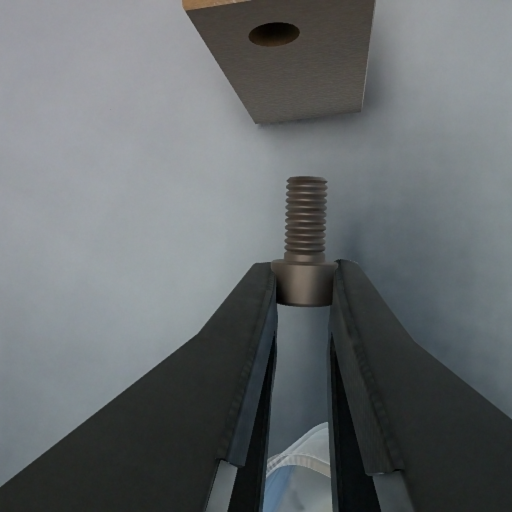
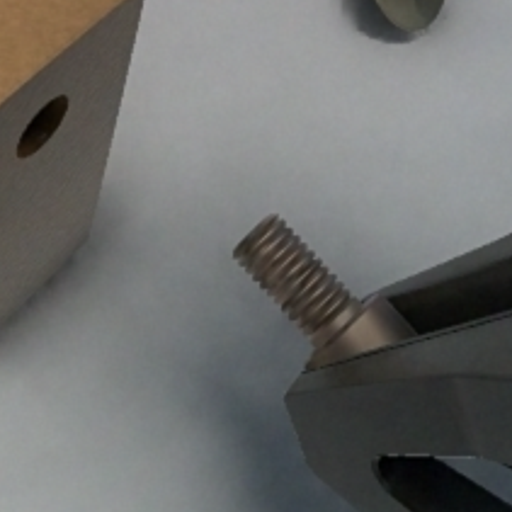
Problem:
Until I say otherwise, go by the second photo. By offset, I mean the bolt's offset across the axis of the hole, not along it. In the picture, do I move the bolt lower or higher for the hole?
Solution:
Move it lower in the picture.

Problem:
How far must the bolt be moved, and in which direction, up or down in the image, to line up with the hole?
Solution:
6.0 mm down

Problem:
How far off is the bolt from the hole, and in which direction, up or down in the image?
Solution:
6.0 mm up

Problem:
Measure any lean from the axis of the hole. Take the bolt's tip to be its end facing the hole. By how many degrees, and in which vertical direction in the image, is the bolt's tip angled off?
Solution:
7° up

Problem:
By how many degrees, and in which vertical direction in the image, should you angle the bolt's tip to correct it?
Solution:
7° down
